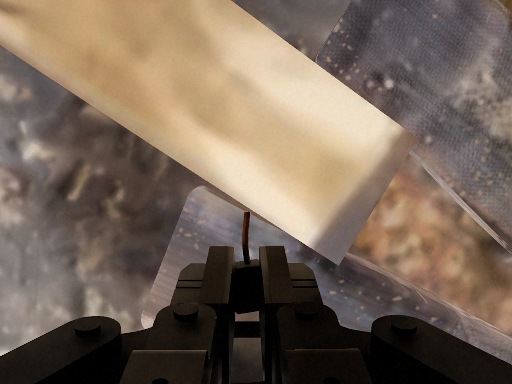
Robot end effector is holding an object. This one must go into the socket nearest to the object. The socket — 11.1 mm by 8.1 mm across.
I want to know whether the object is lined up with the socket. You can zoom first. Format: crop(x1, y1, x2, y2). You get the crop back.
crop(180, 170, 360, 350)
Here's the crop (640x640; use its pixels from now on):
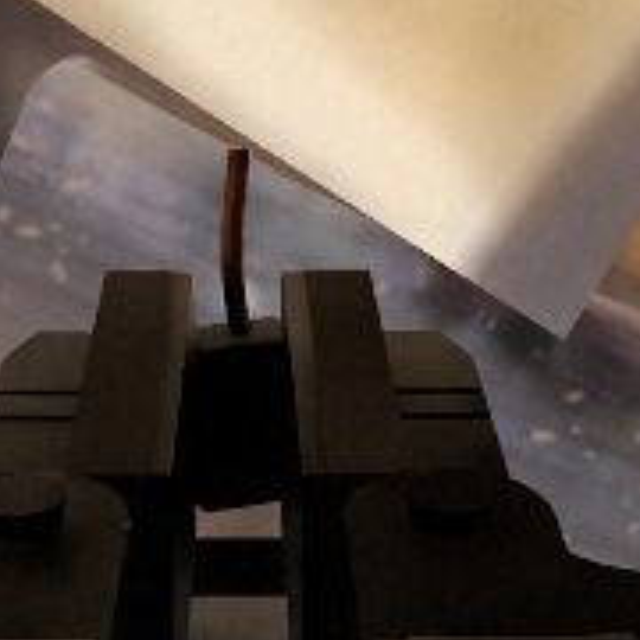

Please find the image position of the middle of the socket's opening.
(228, 566)

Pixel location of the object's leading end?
(241, 494)

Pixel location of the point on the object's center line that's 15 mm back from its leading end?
(240, 319)

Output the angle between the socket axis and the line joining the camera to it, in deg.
55

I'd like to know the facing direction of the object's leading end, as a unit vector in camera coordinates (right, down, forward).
[0.00, 0.96, 0.28]

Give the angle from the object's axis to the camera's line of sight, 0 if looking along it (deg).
62

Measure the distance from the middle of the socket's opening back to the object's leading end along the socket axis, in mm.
6.8

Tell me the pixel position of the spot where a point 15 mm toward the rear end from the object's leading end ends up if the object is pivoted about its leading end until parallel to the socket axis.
(238, 327)

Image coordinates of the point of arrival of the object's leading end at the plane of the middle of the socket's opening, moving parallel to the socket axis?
(242, 566)

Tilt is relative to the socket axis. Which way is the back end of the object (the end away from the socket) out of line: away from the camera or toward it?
Away from the camera

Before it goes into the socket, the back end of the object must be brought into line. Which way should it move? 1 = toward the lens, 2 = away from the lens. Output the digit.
1

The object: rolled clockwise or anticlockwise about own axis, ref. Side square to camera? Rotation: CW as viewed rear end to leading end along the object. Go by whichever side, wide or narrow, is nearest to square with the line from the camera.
Anticlockwise

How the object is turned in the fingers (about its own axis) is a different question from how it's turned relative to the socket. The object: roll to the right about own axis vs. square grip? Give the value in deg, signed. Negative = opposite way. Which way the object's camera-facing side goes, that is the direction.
+18

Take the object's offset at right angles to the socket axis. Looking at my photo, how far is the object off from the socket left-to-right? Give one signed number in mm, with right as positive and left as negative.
+1.1 mm

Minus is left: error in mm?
1.1 mm

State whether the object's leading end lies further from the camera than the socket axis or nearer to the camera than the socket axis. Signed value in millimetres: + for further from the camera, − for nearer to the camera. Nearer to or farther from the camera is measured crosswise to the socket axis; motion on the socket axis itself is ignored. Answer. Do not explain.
0.0

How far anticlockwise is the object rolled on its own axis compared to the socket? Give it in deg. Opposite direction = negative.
+19

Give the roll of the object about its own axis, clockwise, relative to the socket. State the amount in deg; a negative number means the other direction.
-19

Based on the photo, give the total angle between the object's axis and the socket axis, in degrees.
5
